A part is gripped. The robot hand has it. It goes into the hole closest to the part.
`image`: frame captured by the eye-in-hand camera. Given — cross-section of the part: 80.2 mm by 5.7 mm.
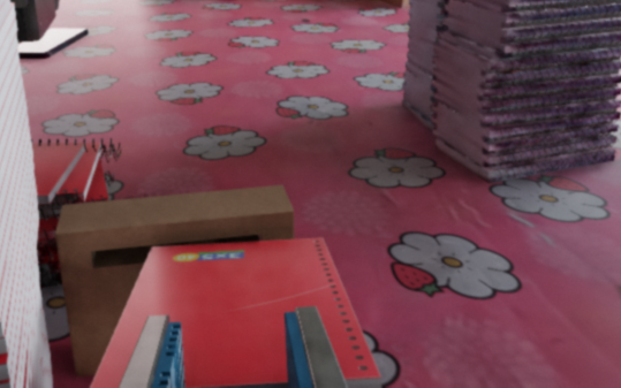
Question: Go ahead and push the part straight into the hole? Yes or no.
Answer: No. Swing the part's tail end 6° right and 14° to the far side, pivoting on its leading end. Shift the part 28.1 mm left and 7.2 mm to the far side. Then guide it straight in.

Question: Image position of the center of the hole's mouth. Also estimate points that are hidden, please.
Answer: (178, 250)

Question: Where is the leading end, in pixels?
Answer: (237, 248)

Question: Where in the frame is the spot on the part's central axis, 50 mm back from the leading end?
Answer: (237, 287)

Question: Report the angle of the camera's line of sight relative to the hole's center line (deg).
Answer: 31°

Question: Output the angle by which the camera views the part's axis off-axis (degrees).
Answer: 18°

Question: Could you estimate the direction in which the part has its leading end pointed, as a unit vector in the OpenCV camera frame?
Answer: [-0.02, -0.10, 0.99]

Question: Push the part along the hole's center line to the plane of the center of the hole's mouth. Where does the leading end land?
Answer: (233, 228)

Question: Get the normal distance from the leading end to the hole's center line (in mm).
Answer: 29.0 mm
